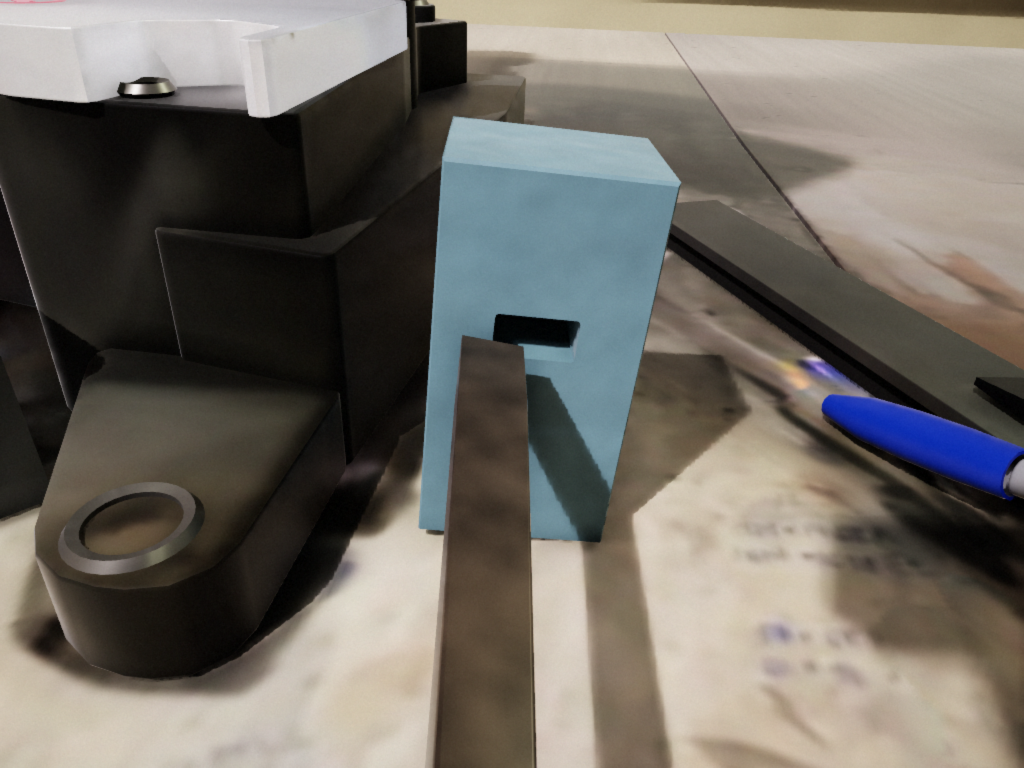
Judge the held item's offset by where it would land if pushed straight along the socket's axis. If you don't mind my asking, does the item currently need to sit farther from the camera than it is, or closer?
farther

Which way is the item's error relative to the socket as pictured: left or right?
Left

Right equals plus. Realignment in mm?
7 mm

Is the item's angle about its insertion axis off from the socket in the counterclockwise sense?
No.

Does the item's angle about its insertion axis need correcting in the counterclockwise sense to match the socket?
Yes.

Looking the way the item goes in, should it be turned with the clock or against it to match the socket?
Against it

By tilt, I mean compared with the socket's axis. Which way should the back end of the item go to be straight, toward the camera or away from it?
Toward the camera, by 4.5°.

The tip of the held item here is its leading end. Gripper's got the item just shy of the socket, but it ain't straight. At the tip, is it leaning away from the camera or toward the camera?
Toward
